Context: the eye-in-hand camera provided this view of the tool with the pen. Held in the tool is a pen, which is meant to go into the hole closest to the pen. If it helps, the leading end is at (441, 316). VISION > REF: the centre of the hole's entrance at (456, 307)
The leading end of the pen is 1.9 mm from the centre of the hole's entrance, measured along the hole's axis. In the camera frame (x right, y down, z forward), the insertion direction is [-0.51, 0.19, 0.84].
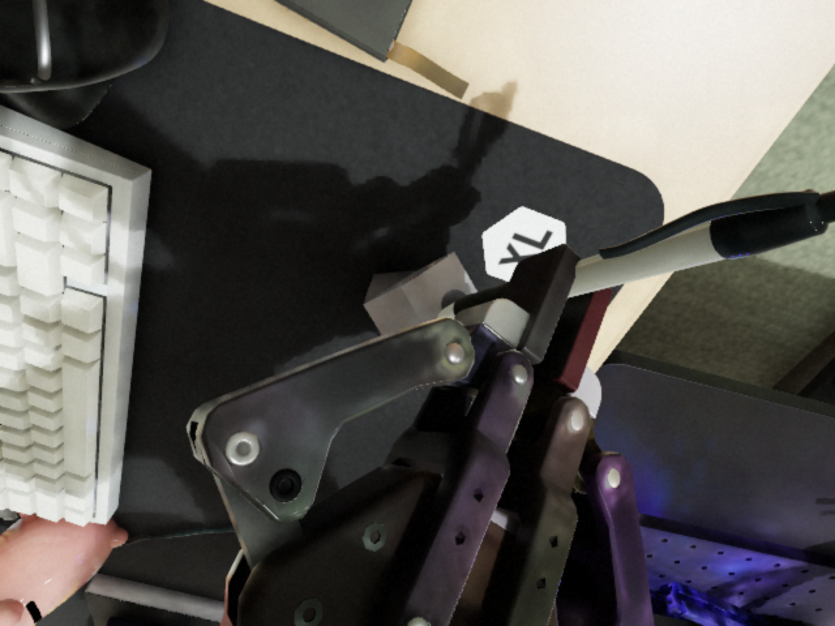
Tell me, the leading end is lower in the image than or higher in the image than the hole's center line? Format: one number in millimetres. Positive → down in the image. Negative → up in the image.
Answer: 1.7
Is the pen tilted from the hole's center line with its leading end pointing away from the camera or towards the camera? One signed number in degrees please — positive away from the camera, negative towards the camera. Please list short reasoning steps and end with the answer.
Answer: If it were straight, the pen would be seen about 35° from end-on
It's seen about 34° from end-on
Its tail end leans 35 - 34 = 1° towards the camera, so its leading end points away from the camera
So: 1
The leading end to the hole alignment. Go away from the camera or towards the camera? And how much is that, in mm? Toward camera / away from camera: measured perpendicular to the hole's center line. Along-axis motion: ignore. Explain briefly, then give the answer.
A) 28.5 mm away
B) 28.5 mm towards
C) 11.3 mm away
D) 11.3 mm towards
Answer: Leading end at (441, 316), hole at (456, 307)
Gap along the axis ≈ 1.9 mm
Pushed straight in, it lands at (438, 317)
Its miss has a component of 20.6 px towards the camera
Scale that way ≈ 1.83 px/mm
Offset = 20.6 / 1.83 = 11.3 mm
So: C
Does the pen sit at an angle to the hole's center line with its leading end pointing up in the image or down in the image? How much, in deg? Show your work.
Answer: Leading end at (441, 316)
50 mm back along its center line: (519, 294)
If it were straight, that would be at (521, 290)
The difference has a component of 3.5 px down in the image
At about 2.93 px/mm, that's 3.5 / 2.93 = 1.2 mm
Its tail end leans asin(1.2 / 50) = 1° that way, so its leading end points up in the image
So: up, 1°
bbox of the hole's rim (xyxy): [441, 289, 472, 325]
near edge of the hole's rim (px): (442, 312)
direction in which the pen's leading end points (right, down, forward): [-0.49, 0.16, 0.85]
